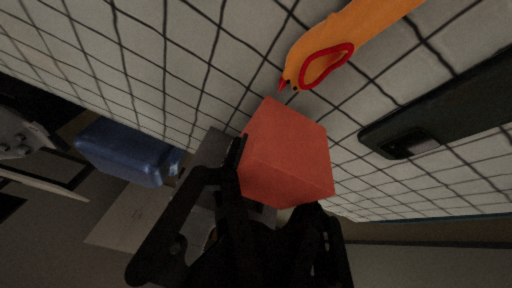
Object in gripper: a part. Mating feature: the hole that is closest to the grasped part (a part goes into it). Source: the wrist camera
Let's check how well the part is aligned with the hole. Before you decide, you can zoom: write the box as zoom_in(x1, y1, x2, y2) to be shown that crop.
zoom_in(180, 70, 350, 240)
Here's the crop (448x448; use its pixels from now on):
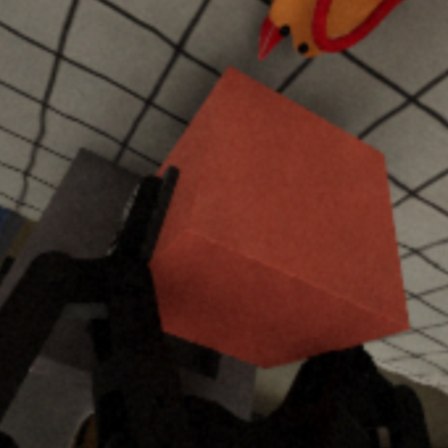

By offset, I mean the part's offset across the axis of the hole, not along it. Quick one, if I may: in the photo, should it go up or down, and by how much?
Up, 5.0 mm

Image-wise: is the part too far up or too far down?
Too far down

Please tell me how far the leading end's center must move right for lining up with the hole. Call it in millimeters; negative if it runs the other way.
4.5

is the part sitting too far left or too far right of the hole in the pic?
too far left

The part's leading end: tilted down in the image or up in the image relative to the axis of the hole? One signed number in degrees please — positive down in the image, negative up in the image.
1

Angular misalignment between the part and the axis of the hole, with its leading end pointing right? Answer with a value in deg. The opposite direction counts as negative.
-1

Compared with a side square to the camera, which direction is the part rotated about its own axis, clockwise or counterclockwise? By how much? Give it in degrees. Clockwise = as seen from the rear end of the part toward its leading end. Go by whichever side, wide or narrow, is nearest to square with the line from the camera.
34° counterclockwise

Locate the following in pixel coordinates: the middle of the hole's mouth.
(172, 290)

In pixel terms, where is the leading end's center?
(207, 263)

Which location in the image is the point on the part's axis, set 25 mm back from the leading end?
(236, 239)

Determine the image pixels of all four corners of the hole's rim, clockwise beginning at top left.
(133, 210), (238, 258), (216, 380), (84, 332)

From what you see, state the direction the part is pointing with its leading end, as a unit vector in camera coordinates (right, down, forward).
[-0.44, 0.50, 0.75]

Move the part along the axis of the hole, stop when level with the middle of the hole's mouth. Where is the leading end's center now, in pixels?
(164, 297)

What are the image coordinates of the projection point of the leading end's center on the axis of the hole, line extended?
(216, 254)
